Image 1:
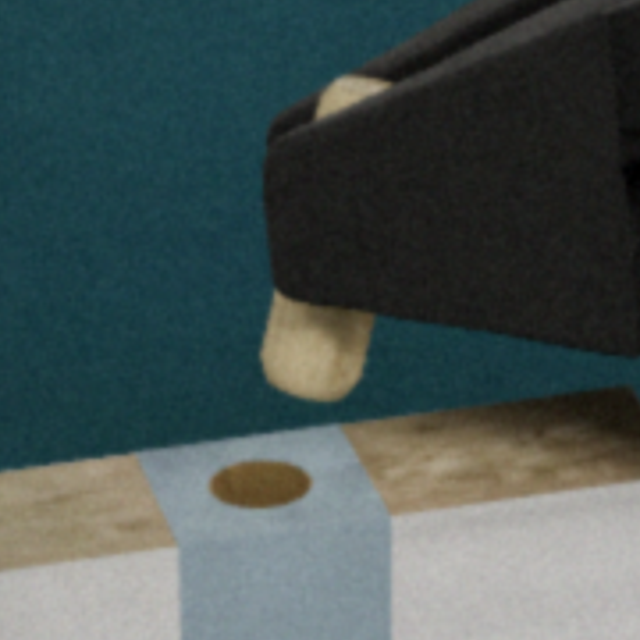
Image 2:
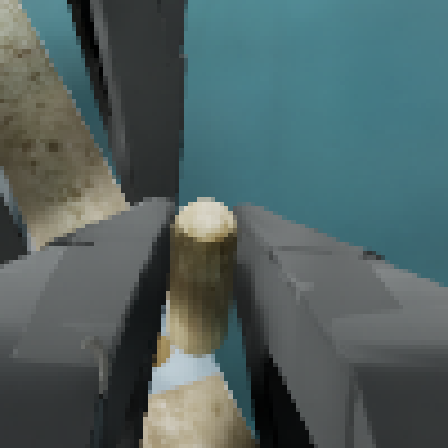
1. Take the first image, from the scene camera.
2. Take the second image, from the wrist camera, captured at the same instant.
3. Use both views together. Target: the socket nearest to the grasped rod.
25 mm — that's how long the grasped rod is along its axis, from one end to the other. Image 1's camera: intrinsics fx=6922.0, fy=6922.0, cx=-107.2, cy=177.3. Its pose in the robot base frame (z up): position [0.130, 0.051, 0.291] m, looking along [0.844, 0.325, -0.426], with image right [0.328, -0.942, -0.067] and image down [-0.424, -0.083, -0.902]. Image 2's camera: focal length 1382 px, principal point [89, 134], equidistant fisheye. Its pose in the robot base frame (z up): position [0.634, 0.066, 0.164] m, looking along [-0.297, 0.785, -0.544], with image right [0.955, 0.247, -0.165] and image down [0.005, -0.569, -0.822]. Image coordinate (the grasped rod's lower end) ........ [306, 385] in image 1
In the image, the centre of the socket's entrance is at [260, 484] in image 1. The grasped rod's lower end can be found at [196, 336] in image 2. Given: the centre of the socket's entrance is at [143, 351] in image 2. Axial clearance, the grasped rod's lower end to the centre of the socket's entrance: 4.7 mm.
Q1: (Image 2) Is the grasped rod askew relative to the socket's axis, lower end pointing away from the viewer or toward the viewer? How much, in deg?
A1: 15° away
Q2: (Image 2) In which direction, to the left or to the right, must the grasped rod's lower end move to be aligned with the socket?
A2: left
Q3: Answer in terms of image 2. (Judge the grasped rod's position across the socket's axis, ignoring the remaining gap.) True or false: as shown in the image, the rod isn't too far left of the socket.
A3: True
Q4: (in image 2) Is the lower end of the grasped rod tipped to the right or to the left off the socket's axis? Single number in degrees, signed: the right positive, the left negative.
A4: -7
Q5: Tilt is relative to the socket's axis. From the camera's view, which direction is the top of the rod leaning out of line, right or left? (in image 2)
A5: Right
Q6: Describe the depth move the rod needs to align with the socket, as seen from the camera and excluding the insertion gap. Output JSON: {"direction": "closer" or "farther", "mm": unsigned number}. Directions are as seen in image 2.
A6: {"direction": "farther", "mm": 4}
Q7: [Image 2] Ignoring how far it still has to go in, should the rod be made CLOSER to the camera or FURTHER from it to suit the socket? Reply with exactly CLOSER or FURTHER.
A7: FURTHER
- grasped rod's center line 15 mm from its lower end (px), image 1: [347, 207]
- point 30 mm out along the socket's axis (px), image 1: [242, 136]
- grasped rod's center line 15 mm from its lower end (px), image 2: [202, 269]
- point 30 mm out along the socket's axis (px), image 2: [108, 174]
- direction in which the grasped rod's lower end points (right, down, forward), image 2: [0.02, 0.67, 0.74]
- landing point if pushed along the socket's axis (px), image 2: [200, 362]
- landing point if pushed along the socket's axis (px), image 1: [308, 437]
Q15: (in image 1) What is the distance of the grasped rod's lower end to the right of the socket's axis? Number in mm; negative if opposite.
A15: +4
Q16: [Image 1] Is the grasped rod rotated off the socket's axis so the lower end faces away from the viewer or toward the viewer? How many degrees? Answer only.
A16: 8° toward
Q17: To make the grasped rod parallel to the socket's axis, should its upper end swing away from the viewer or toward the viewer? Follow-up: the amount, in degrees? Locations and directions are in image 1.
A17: 8° toward
